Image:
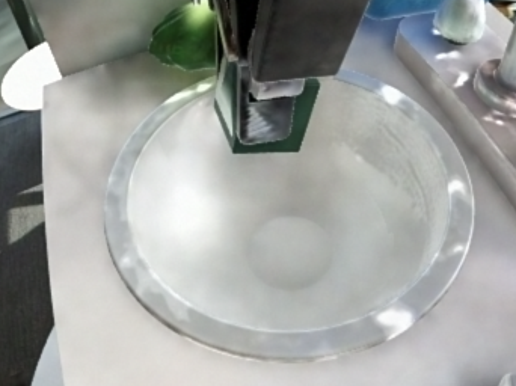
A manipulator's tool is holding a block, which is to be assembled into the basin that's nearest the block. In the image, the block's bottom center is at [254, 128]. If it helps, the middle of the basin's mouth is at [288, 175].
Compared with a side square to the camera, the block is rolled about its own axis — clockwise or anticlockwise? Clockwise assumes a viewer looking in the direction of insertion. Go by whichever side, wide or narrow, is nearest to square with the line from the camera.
Anticlockwise
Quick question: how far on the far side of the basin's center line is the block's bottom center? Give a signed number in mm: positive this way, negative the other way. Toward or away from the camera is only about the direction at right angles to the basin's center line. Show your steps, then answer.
Bottom at [254, 128], basin at [288, 175]
Gap along the axis ≈ 7.2 mm
Pushed straight in, it lands at [255, 139]
Its miss has a component of 37.7 px further from the camera
Scale that way ≈ 1.64 px/mm
Offset = 37.7 / 1.64 = 23.0 mm
So: +23.0
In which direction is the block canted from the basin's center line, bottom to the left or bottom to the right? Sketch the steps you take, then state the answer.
Bottom at [254, 128]
10 mm back along its center line: [259, 110]
If it were straight, that would be at [253, 112]
The difference has a component of 5.9 px to the right
At about 2.28 px/mm, that's 5.9 / 2.28 = 2.6 mm
Its top leans asin(2.6 / 10) = 15° that way, so its bottom points to the left
So: Left
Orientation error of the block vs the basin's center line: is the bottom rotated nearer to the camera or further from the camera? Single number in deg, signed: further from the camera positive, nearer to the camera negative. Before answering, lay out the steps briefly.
Bottom at [254, 128]
10 mm back along its center line: [259, 110]
If it were straight, that would be at [253, 112]
The difference has a component of 2.5 px further from the camera
At about 1.52 px/mm, that's 2.5 / 1.52 = 1.6 mm
Its top leans asin(1.6 / 10) = 9° that way, so its bottom points nearer to the camera
So: -9
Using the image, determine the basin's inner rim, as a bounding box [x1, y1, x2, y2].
[127, 74, 448, 329]
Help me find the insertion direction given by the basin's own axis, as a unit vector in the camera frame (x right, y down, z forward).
[0.04, 0.51, 0.86]
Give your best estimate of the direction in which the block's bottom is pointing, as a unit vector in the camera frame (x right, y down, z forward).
[-0.21, 0.64, 0.74]
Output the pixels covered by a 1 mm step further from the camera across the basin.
1.8
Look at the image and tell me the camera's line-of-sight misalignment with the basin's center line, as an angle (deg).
40°
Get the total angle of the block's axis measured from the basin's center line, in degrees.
18°
